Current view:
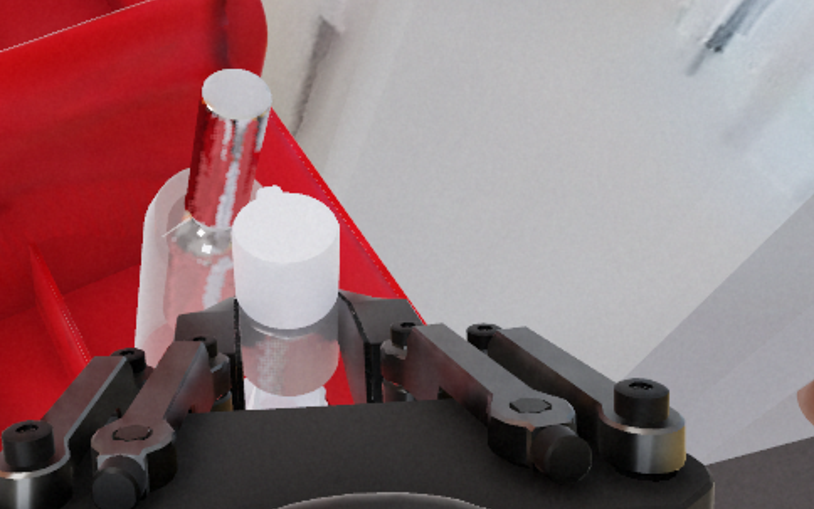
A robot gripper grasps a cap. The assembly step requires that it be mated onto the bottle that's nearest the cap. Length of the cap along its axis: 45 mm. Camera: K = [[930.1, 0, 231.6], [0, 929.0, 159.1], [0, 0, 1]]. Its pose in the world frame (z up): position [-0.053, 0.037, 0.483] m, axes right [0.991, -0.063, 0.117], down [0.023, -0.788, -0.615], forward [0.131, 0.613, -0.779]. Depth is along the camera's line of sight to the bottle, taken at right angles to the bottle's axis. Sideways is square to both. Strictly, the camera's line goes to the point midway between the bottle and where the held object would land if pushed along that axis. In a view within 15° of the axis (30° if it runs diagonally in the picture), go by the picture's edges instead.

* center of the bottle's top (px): (290, 396)
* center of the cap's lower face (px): (288, 357)
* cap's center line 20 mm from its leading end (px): (287, 302)
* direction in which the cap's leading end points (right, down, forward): [0.05, 0.78, 0.62]
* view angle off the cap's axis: 39.7°
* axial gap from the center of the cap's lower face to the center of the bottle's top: 21 mm
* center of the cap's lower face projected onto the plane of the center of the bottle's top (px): (275, 393)
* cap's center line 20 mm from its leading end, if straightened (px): (302, 319)
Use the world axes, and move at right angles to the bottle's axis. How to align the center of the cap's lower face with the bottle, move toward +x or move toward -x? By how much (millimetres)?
+x, 4 mm
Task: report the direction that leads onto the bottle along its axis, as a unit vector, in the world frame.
[0.00, 0.00, -1.00]
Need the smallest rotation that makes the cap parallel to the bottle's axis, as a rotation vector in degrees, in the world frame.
[14, 9, 0]
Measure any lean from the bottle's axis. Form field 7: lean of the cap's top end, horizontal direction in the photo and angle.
Left, 13.8°
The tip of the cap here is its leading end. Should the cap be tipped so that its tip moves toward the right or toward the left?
Its tip should move toward the left.
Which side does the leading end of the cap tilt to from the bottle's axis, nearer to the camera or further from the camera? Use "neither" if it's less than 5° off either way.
nearer
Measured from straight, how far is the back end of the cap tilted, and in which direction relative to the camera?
9.3°, away from the camera
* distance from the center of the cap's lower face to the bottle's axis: 4 mm
